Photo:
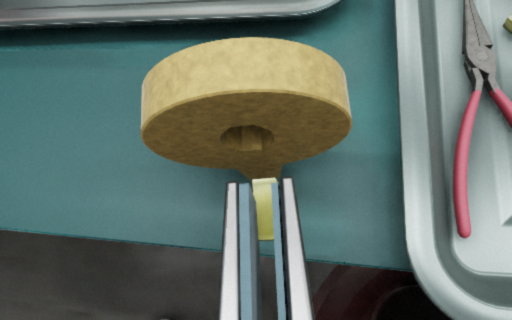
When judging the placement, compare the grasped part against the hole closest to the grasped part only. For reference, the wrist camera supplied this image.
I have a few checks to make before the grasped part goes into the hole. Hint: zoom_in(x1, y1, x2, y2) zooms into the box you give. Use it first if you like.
zoom_in(190, 50, 410, 270)
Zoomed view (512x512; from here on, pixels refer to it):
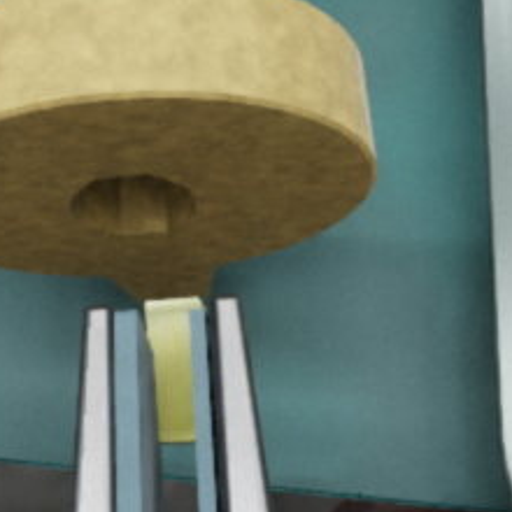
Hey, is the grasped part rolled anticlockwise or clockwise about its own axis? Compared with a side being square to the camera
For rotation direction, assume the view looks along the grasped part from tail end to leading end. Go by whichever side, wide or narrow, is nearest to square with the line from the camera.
Anticlockwise
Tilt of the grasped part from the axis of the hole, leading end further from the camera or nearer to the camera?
Nearer
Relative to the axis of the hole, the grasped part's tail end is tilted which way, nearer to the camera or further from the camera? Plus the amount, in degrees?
6° further
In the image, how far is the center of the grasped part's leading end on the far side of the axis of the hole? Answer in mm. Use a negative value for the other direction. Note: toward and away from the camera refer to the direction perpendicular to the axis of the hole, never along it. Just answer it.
2.5
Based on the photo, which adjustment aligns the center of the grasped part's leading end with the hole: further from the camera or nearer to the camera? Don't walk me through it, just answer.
Nearer
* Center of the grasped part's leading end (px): (180, 310)
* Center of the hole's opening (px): (133, 207)
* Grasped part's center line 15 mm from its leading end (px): (187, 407)
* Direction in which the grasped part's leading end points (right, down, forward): [-0.07, -0.98, 0.21]
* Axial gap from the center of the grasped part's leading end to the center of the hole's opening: 16.8 mm
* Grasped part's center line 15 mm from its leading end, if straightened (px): (186, 406)
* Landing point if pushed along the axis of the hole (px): (172, 210)
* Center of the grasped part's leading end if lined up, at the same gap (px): (139, 309)
